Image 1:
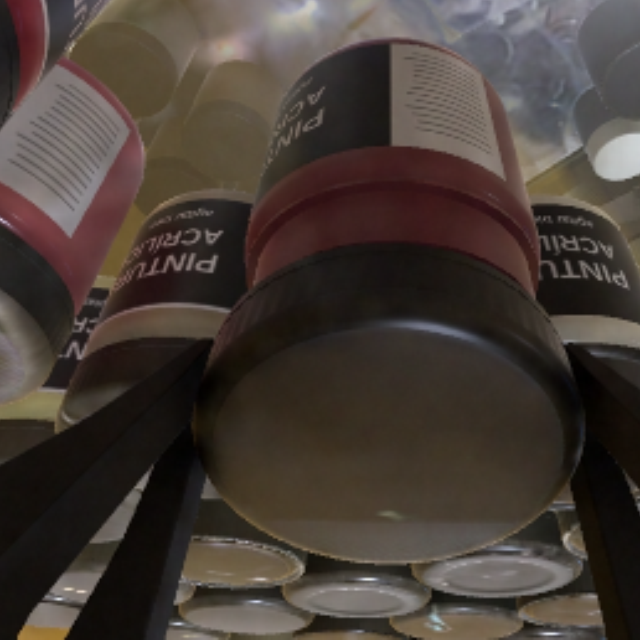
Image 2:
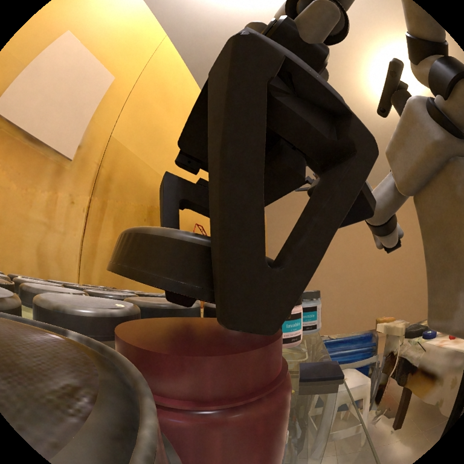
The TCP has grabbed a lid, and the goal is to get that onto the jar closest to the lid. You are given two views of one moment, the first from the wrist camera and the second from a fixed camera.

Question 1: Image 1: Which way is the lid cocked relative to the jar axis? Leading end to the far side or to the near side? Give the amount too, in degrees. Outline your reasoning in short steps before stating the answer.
If it were straight, the lid would be seen about 62° from end-on
It's seen about 47° from end-on
Its tail end leans 62 - 47 = 15° to the near side, so its leading end points to the far side
Final answer: 15° to the far side
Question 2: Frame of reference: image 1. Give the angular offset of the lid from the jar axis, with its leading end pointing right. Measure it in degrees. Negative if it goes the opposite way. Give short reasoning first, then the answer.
Leading end at [387, 391]
10 mm back along its center line: [387, 434]
If it were straight, that would be at [386, 442]
The difference has a component of 0.3 px right
At about 5.52 px/mm, that's 0.3 / 5.52 = 0.1 mm
Its tail end leans asin(0.1 / 10) = 1° that way, so its leading end points left
Final answer: -1
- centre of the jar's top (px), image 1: [391, 339]
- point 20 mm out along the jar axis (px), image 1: [392, 433]
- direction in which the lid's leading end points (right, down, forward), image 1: [0.02, -0.47, 0.88]
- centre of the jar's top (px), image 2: [198, 329]
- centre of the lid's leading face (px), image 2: [196, 299]
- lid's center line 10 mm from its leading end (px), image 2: [203, 274]
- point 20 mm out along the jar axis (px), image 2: [198, 277]
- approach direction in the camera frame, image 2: [0.00, 0.96, -0.26]
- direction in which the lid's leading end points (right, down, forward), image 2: [-0.22, 0.91, -0.36]
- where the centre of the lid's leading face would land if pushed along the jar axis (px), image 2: [196, 329]
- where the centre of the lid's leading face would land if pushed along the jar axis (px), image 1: [387, 340]
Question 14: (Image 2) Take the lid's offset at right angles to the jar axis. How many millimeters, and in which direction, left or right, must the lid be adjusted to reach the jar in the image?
0.6 mm, right
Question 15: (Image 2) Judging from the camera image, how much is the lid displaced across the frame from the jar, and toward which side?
0.6 mm toward the left
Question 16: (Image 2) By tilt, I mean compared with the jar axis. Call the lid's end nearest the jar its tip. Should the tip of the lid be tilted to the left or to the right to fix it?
The tip should be tilted to the right.
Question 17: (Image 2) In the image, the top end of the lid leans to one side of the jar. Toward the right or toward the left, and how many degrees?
Toward the right, 14°
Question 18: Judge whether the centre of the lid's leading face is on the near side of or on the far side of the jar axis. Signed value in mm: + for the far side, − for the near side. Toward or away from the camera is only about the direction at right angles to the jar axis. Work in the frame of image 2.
0.8
